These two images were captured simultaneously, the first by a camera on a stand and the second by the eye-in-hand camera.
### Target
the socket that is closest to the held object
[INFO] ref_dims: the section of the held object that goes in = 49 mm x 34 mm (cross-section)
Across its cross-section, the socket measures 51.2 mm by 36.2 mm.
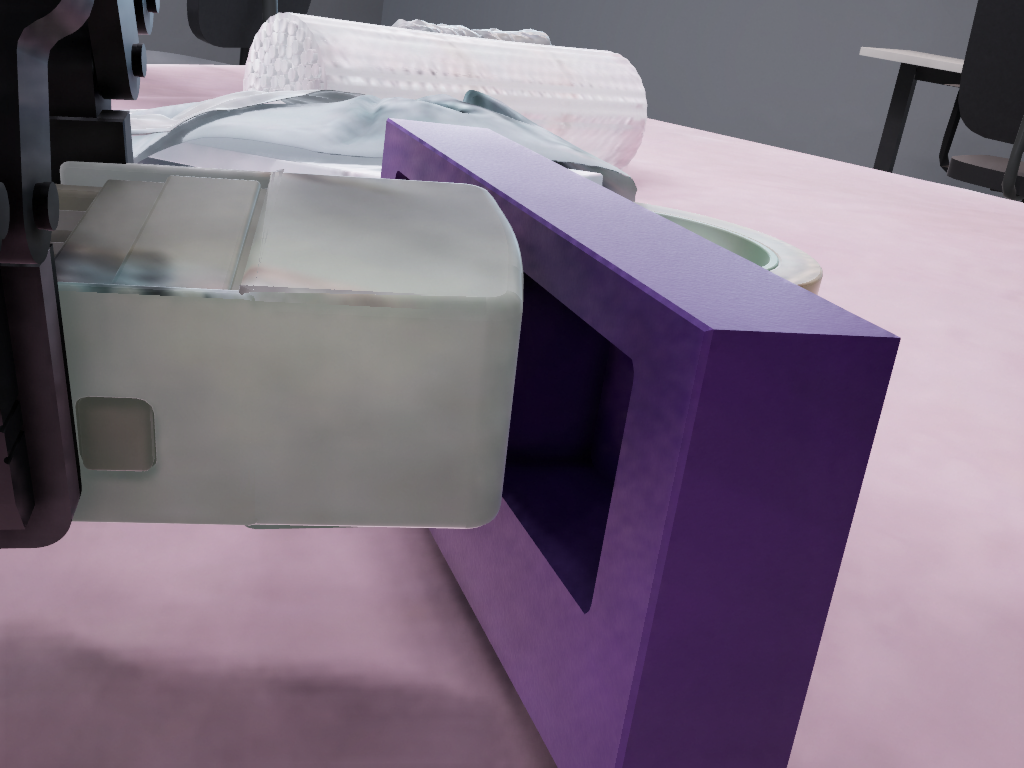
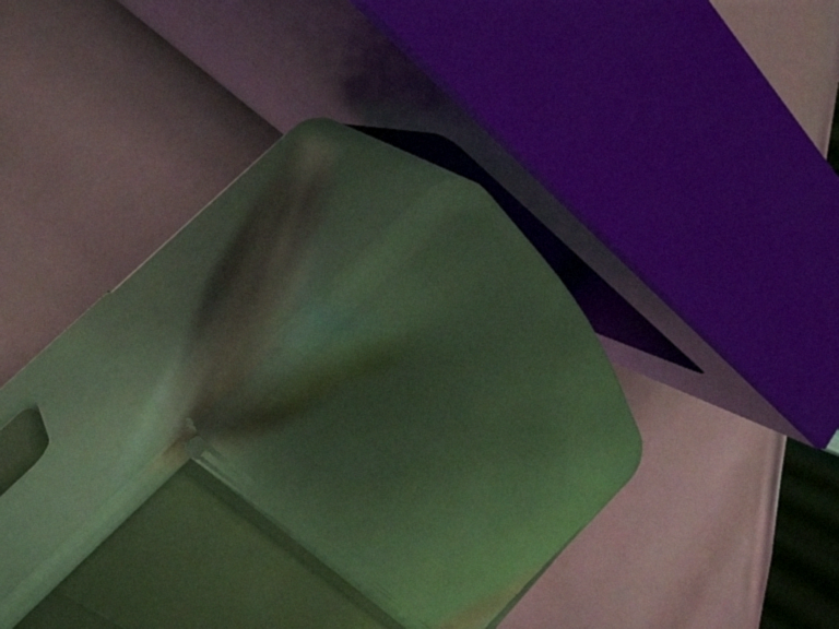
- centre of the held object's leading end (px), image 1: (509, 344)
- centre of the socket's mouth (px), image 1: (543, 420)
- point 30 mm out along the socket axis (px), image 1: (342, 418)
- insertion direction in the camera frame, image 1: [0.94, 0.02, 0.35]
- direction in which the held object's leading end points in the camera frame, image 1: [0.99, 0.04, 0.14]
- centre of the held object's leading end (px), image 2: (502, 269)
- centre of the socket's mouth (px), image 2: (508, 246)
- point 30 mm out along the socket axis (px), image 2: (382, 435)
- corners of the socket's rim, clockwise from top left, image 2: (314, 120), (446, 134), (710, 377), (545, 313)
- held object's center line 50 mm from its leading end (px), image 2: (190, 575)
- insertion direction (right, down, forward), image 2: [0.56, -0.83, 0.08]
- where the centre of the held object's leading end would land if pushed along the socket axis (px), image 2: (525, 235)
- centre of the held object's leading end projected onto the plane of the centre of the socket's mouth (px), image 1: (540, 345)

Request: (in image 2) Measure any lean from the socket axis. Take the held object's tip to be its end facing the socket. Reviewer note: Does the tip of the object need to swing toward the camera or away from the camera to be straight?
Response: The tip needs to swing 3.8° toward the camera.

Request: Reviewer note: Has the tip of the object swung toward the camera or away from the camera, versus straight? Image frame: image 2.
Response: The tip has swung 3.8° away from the camera.

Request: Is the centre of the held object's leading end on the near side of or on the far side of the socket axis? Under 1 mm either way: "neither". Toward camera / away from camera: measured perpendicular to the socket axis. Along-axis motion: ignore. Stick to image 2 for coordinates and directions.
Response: near side

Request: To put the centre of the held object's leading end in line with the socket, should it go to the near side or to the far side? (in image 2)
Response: far side

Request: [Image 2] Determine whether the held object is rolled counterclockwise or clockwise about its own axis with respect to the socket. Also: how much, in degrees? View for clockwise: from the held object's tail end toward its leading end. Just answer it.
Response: clockwise, 7.8°
